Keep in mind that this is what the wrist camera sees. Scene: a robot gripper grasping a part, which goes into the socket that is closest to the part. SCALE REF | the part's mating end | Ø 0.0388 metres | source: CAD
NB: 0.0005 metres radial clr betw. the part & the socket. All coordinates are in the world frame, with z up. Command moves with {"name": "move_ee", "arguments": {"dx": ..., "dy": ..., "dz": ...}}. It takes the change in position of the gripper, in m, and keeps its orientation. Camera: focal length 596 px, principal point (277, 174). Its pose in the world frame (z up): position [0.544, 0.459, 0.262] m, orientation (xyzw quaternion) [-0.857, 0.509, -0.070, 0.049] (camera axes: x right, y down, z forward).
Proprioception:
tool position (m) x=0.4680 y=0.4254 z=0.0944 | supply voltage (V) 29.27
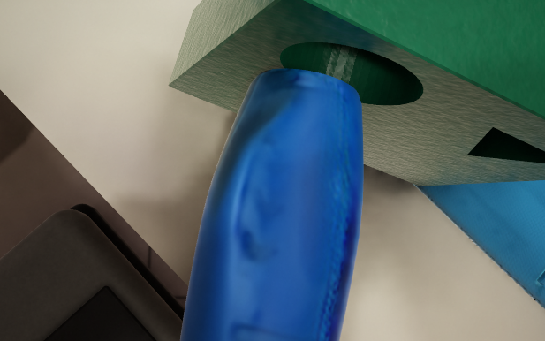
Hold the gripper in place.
{"name": "move_ee", "arguments": {"dx": 0.0000, "dy": 0.0000, "dz": 0.0000}}
